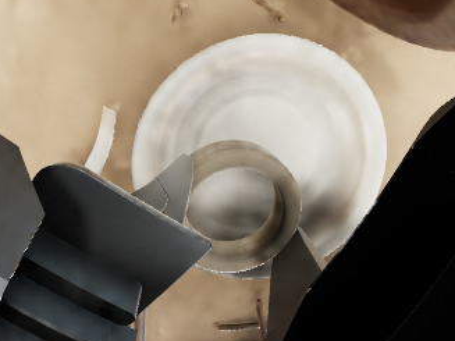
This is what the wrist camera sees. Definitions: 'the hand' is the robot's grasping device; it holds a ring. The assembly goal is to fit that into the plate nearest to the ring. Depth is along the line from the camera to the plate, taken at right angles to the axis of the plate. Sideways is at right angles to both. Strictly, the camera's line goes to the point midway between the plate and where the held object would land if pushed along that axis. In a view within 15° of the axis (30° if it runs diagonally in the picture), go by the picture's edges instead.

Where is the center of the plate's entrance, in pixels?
(267, 172)

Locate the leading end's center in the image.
(229, 200)

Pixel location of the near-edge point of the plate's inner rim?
(221, 52)

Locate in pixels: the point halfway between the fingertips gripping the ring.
(233, 200)

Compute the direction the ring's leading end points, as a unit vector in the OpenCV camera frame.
[-0.14, -0.31, 0.94]

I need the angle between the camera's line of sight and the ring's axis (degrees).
26

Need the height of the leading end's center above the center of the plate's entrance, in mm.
2.6

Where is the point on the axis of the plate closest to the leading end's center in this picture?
(269, 174)

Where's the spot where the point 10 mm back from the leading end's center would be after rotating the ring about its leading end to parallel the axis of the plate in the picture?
(232, 213)

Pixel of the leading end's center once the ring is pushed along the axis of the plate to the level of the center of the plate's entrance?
(228, 197)

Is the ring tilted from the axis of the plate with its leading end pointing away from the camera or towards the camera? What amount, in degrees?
1° away

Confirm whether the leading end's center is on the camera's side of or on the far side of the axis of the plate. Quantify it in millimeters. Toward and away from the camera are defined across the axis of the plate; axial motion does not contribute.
4.0 mm to the far side

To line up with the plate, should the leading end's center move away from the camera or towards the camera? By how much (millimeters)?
4.0 mm towards
